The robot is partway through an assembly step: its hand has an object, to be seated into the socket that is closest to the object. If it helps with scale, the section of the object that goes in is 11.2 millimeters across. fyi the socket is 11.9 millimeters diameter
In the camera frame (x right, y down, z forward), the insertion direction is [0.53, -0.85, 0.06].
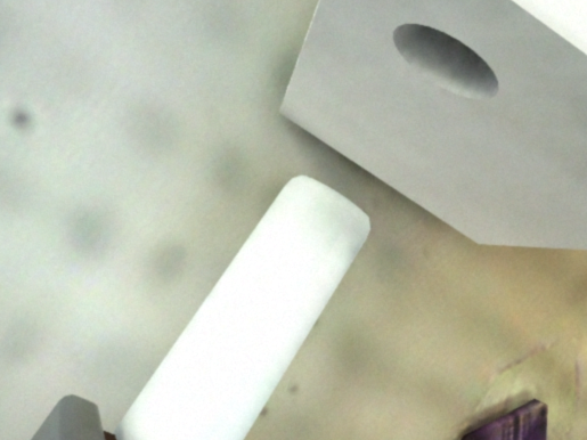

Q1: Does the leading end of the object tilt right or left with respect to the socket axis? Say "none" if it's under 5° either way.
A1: none

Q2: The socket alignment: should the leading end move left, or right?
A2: Right

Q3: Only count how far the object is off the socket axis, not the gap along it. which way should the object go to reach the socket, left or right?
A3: right

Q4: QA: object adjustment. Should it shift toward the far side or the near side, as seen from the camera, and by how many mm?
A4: Near side, 4.4 mm

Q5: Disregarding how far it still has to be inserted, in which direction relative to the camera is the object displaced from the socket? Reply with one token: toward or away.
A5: away
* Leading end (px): (336, 195)
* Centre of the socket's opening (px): (444, 63)
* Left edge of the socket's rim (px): (393, 31)
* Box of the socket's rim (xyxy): [392, 23, 498, 99]
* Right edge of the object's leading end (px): (376, 221)
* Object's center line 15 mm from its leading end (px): (258, 316)
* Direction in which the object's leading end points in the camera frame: [0.54, -0.84, 0.06]
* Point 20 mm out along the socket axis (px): (338, 233)
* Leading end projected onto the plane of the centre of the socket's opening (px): (417, 66)
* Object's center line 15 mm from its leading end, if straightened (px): (259, 317)
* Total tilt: 1°
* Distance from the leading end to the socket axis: 4.9 mm
